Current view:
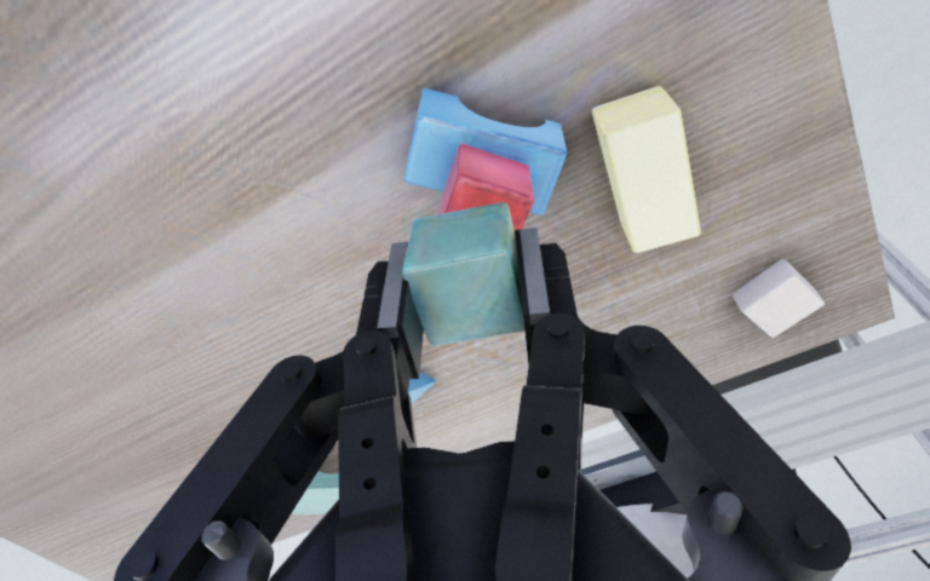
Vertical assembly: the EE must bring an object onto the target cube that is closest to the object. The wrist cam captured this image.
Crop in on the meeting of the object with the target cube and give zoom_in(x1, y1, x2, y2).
zoom_in(350, 90, 630, 370)
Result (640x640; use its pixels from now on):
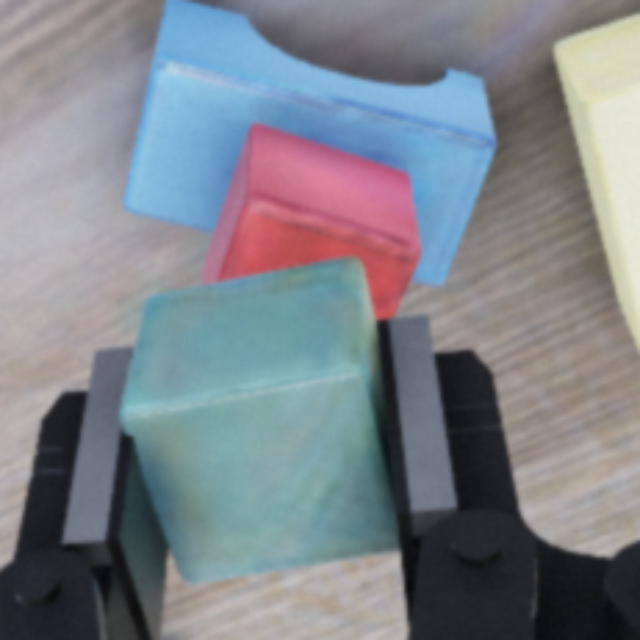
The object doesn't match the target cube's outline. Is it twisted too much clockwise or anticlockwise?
anticlockwise
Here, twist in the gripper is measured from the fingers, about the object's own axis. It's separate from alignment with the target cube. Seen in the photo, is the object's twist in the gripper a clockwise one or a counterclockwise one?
It's a counterclockwise twist.
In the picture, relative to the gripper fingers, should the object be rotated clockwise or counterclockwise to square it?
It should be rotated clockwise.
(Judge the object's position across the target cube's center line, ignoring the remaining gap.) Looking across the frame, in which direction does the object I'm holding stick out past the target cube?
To the left.
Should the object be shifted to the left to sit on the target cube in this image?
No
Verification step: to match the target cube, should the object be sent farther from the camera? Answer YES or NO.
YES
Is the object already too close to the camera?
Yes
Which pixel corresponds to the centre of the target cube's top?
(306, 302)
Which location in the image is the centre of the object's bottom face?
(275, 361)
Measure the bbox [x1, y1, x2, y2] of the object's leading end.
[140, 249, 400, 460]
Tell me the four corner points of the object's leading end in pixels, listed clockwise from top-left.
(140, 293), (362, 249), (400, 424), (197, 460)
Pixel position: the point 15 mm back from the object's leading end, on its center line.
(272, 422)
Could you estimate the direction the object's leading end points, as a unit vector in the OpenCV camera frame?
[0.03, -0.60, 0.80]
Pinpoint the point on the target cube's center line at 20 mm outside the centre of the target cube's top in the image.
(308, 371)
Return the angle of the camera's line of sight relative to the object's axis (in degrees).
33
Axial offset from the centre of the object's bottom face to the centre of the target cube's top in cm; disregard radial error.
2.65 cm
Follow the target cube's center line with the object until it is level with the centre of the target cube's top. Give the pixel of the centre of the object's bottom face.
(275, 268)
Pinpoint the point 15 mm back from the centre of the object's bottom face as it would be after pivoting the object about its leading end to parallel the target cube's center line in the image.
(274, 423)
